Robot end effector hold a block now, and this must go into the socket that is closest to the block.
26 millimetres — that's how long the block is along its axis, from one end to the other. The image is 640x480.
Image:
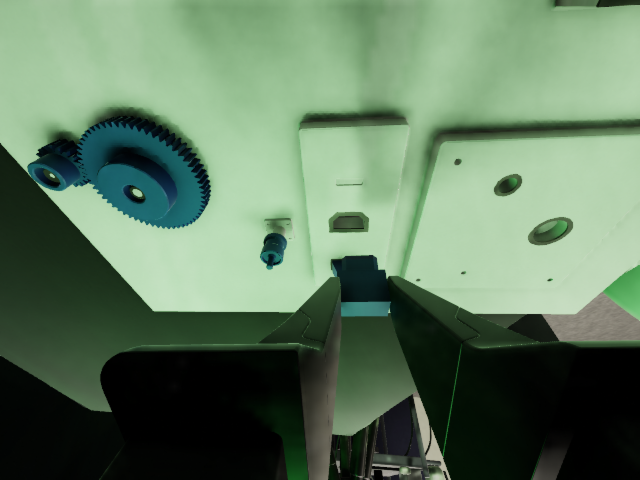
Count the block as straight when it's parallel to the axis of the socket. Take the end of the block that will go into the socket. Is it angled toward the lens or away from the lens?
Toward the lens
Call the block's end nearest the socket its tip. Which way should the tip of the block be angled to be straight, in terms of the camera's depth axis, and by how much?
Away from the camera, 3°
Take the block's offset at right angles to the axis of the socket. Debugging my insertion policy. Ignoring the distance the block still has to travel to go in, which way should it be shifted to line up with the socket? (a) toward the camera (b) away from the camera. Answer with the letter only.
b
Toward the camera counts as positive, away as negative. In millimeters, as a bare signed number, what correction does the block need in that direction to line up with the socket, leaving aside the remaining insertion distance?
-3
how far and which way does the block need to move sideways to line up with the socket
4 mm left
